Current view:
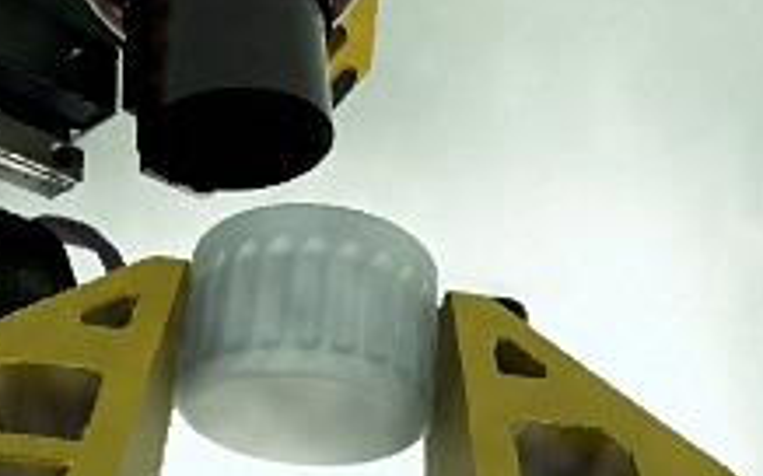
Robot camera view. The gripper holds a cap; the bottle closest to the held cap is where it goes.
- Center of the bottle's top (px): (236, 143)
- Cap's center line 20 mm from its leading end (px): (301, 425)
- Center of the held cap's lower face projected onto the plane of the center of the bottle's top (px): (301, 131)
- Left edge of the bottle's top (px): (136, 151)

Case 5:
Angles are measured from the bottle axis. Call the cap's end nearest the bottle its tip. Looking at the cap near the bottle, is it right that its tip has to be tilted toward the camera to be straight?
Yes

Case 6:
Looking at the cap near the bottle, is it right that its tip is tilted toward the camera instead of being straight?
No
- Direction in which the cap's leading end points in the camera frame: [0.09, -0.86, 0.50]

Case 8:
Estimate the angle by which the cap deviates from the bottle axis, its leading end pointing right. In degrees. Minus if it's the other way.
8.9

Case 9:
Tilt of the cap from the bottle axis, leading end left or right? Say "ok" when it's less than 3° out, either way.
Right
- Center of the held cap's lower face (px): (314, 273)

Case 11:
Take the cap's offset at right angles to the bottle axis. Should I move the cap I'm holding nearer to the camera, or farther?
I should move it farther.

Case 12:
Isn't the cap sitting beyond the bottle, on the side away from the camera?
No
